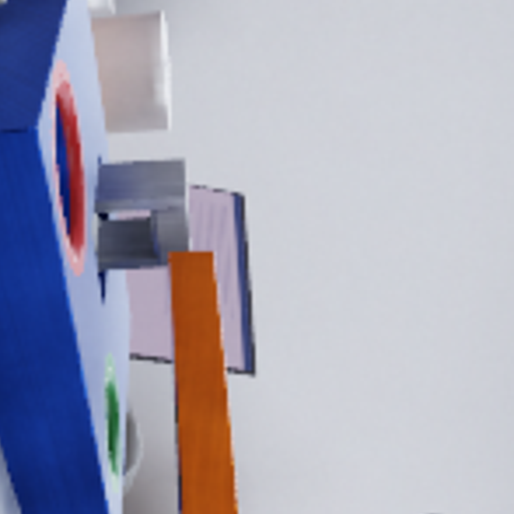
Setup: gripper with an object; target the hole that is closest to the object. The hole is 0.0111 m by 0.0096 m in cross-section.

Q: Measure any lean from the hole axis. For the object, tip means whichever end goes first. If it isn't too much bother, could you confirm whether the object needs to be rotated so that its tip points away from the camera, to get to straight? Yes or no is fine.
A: Yes
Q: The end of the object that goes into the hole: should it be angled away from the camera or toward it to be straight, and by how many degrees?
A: Away from the camera, 12°
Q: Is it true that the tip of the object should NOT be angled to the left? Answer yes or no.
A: yes
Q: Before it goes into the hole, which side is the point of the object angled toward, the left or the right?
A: It's angled toward the left.
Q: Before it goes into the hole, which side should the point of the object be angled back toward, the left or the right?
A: It should be angled back toward the right.
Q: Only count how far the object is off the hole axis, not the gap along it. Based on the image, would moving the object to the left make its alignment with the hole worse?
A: No
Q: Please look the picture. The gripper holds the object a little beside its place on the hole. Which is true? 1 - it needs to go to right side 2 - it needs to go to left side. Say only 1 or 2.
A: 2
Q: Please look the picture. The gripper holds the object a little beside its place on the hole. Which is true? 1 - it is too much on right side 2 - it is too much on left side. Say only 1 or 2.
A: 1
